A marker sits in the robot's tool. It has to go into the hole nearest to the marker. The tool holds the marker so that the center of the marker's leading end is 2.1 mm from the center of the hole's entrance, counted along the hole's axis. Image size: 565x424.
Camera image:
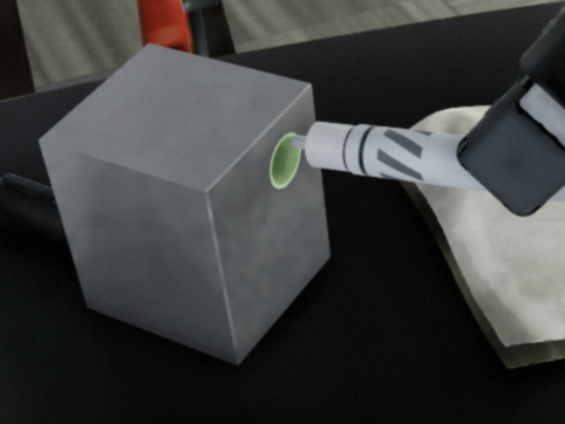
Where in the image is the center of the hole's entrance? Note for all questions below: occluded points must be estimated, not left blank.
[285, 160]

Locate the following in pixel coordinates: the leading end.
[291, 141]

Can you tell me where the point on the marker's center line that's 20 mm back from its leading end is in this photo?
[362, 149]

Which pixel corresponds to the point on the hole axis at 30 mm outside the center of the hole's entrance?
[391, 191]

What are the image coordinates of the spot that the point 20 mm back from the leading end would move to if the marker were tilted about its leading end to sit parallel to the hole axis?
[362, 160]

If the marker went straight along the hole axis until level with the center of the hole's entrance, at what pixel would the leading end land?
[284, 139]

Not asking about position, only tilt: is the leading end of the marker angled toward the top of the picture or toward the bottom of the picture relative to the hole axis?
Down

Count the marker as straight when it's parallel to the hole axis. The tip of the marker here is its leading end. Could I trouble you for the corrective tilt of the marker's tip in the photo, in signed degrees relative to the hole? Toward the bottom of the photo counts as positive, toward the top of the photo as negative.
-7.1°

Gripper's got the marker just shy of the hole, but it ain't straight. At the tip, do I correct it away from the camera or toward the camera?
Toward

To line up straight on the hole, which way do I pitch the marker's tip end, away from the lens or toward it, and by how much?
Toward the lens, 3.7°

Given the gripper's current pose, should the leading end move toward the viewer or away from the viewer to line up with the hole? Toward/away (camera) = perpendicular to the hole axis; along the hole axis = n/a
Away

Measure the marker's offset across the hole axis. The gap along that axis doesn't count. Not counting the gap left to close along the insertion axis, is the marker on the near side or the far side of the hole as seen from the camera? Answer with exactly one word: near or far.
near
